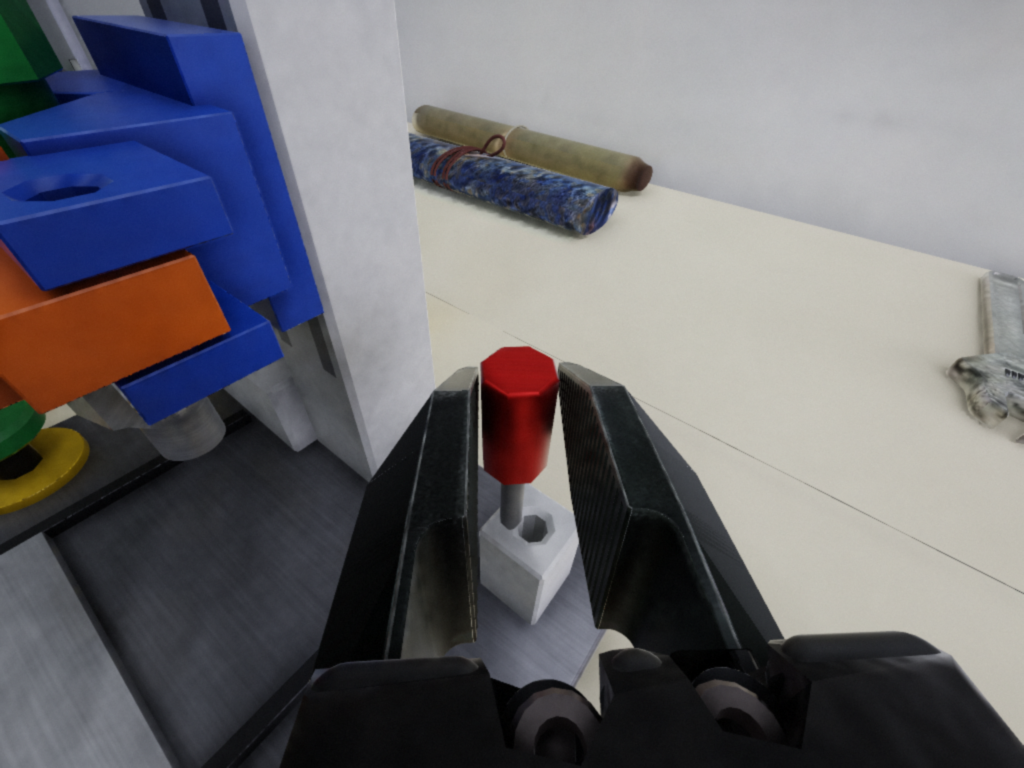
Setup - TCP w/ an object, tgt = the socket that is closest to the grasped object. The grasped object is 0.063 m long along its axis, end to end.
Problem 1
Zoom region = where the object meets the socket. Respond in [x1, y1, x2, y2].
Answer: [440, 440, 580, 580]
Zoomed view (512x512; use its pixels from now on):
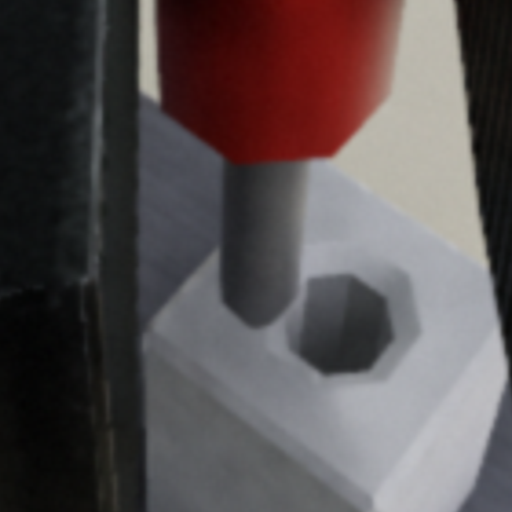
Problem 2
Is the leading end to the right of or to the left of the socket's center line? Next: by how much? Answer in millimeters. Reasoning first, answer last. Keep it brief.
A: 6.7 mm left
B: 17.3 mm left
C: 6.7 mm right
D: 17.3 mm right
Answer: Leading end at (256,315), socket at (339,310)
Gap along the axis ≈ 2.9 mm
Pushed straight in, it lands at (255,333)
Its miss has a component of 81.0 px to the left
Scale that way ≈ 12.09 px/mm
Offset = 81.0 / 12.09 = 6.7 mm
Final answer: A
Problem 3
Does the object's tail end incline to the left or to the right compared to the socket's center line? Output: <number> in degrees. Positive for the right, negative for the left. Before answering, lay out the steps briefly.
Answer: Leading end at (256,315)
30 mm back along its center line: (269,98)
If it were straight, that would be at (274,90)
The difference has a component of 3.5 px to the left
At about 14.72 px/mm, that's 3.5 / 14.72 = 0.2 mm
Its tail end leans asin(0.2 / 30) = 0° that way
Final answer: 0
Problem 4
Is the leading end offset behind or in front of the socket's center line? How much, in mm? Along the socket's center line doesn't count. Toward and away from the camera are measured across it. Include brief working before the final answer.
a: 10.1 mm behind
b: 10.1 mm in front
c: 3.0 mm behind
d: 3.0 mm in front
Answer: Leading end at (256,315), socket at (339,310)
Gap along the axis ≈ 2.9 mm
Pushed straight in, it lands at (255,333)
Its miss has a component of 33.4 px toward the viewer
Scale that way ≈ 11.12 px/mm
Offset = 33.4 / 11.12 = 3.0 mm
Final answer: d
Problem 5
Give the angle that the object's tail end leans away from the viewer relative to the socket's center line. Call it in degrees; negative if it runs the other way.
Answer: -1
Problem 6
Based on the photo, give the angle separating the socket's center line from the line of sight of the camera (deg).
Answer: 30
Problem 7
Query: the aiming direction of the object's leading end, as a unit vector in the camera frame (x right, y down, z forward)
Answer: [-0.03, 0.72, 0.69]
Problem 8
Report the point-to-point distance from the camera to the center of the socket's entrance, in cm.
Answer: 13.8 cm
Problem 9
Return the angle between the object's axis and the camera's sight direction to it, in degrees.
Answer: 28
